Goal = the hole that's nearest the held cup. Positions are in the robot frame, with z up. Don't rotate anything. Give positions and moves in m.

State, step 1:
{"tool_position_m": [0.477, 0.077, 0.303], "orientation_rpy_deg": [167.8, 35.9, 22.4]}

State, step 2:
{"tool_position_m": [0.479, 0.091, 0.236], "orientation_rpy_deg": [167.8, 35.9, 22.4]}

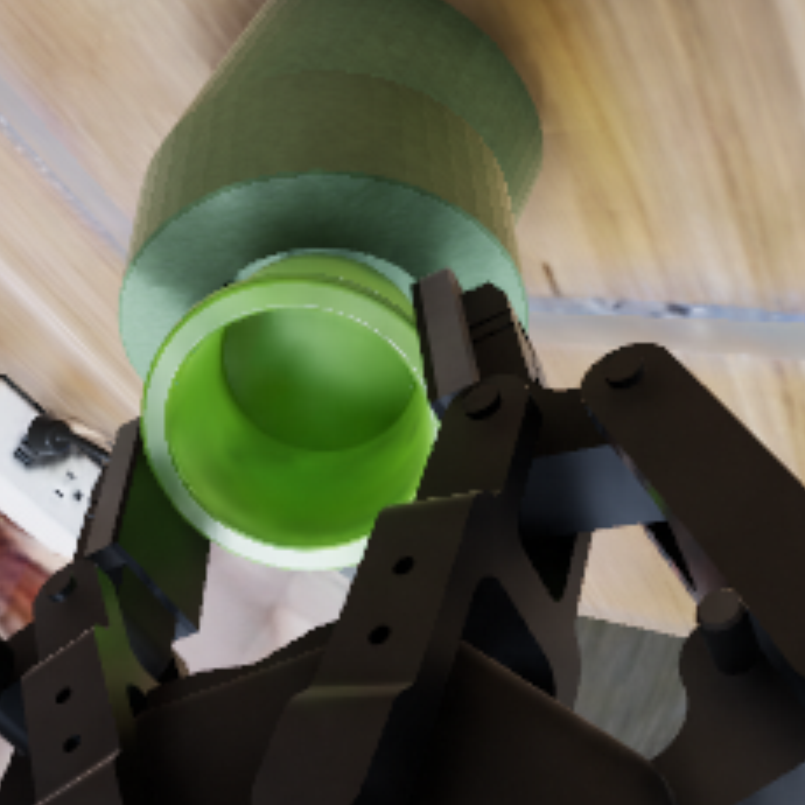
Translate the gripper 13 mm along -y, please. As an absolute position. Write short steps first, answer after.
Now at [0.479, 0.091, 0.236]
Move by [0.000, -0.013, 0.000]
x: 0.479 + 0.000 = 0.479
y: 0.091 - 0.013 = 0.078
z: 0.236 + 0.000 = 0.236
Final answer: [0.479, 0.078, 0.236]

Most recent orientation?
[167.8, 35.9, 22.4]

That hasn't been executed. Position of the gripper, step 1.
[0.477, 0.077, 0.303]
